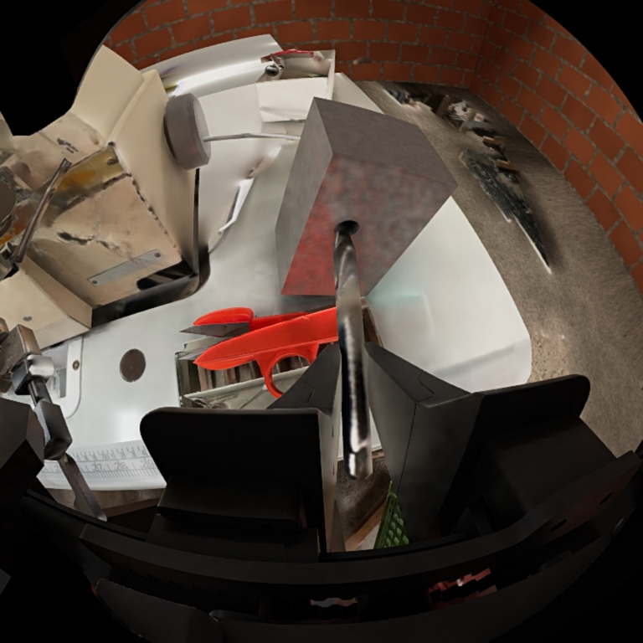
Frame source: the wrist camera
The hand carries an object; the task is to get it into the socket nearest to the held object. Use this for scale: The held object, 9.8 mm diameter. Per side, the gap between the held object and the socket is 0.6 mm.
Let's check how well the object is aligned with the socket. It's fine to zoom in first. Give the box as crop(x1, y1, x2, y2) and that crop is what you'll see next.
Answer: crop(280, 190, 390, 300)
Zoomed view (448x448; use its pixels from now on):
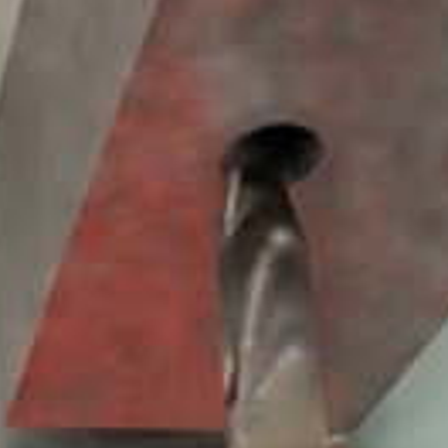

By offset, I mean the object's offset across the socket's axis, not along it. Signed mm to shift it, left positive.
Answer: -2.8 mm

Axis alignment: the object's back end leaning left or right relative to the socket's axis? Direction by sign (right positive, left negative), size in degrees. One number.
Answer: -7

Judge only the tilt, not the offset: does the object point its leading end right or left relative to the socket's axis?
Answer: right
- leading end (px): (255, 177)
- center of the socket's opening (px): (275, 157)
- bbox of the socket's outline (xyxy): [226, 123, 323, 189]
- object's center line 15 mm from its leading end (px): (265, 290)
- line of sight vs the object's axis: 52°
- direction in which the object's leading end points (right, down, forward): [-0.03, -0.93, 0.36]
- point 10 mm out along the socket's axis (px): (292, 226)
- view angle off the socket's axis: 50°
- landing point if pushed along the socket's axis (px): (251, 162)
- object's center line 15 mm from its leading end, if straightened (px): (280, 286)
